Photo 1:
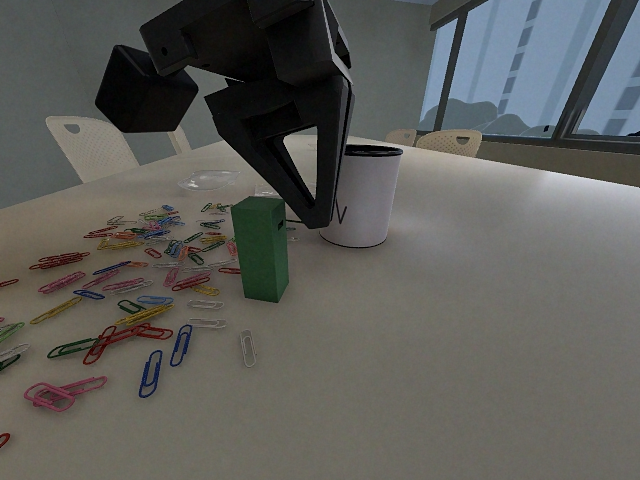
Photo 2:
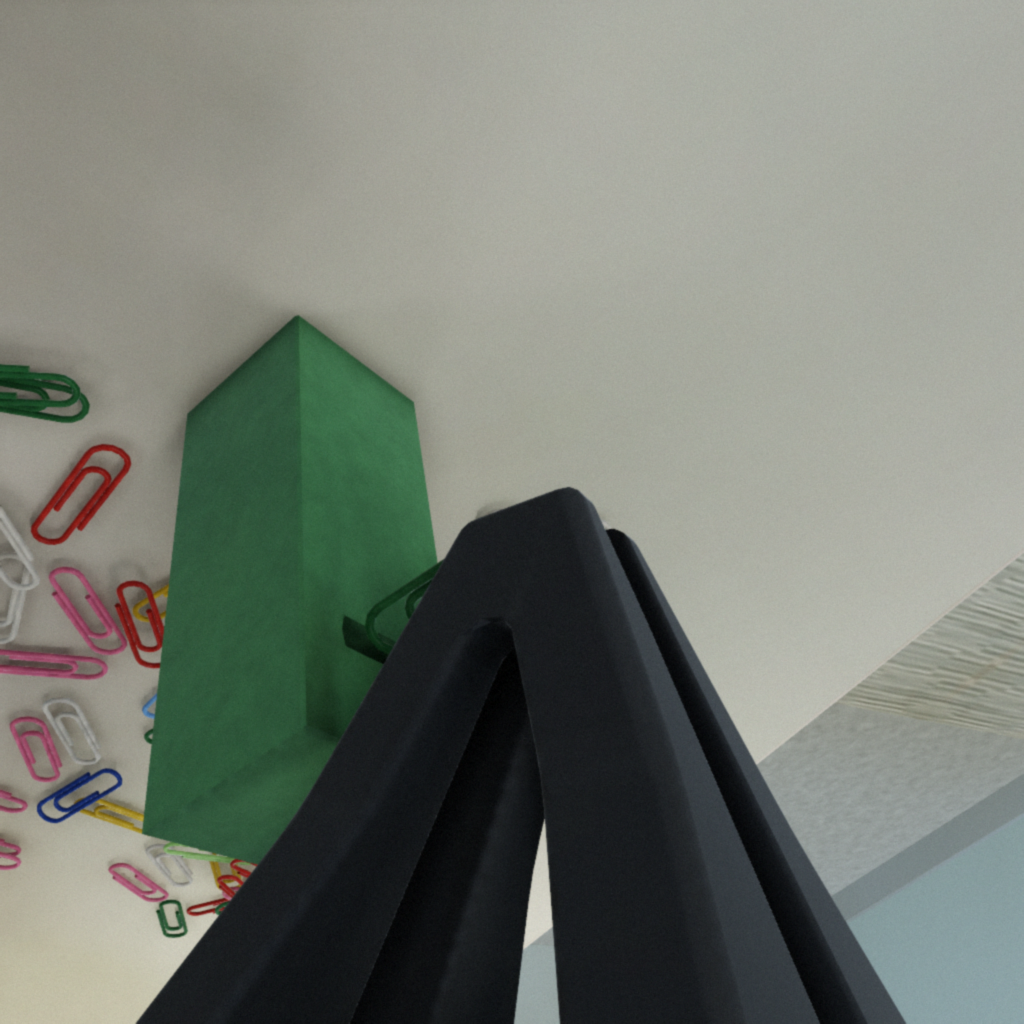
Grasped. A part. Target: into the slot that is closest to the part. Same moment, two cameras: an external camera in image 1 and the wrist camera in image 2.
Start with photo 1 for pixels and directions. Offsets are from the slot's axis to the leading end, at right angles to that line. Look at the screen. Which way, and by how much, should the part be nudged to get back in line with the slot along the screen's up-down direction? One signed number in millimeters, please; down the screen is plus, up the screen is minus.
+3.6 mm
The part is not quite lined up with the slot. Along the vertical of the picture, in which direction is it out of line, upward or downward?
Upward
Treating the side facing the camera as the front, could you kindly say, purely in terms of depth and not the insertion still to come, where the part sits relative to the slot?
Behind it
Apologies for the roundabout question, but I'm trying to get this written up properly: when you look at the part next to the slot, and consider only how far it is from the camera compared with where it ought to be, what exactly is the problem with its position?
It's too far from the camera
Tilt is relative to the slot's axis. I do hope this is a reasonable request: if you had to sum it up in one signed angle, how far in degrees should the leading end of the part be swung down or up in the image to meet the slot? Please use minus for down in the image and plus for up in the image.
-2°
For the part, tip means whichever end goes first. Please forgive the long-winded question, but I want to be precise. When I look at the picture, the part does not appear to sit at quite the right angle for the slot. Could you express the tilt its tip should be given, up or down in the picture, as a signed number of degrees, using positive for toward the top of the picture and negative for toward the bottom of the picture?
-2°
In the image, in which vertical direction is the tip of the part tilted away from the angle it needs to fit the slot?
Up
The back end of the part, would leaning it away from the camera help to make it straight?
Yes
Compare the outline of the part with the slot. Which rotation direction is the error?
Clockwise
